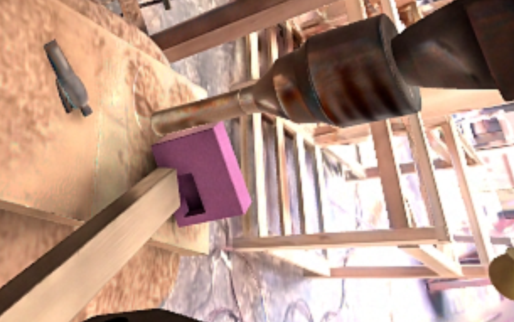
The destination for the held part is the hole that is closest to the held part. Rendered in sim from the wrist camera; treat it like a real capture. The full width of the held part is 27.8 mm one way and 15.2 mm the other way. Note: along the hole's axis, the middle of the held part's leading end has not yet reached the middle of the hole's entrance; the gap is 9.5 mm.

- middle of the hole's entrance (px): (187, 195)
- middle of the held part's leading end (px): (168, 186)
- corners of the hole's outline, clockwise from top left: (170, 177), (191, 172), (205, 212), (184, 217)
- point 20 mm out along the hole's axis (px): (178, 205)
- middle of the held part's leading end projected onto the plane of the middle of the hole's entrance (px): (173, 182)
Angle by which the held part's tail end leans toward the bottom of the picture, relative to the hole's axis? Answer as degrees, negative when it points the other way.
+0.2
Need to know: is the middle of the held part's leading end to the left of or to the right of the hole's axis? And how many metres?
left, 0.011 m
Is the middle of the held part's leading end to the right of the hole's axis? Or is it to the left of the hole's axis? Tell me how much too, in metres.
left, 0.011 m
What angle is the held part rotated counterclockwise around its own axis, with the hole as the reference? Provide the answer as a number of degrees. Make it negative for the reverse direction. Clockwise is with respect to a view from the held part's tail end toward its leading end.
-13.2
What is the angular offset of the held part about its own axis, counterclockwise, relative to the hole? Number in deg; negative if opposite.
-13.2
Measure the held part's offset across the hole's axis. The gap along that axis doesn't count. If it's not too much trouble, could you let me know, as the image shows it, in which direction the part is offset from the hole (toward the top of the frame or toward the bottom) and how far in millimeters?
Toward the top of the frame, 8 mm
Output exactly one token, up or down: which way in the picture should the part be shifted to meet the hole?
down
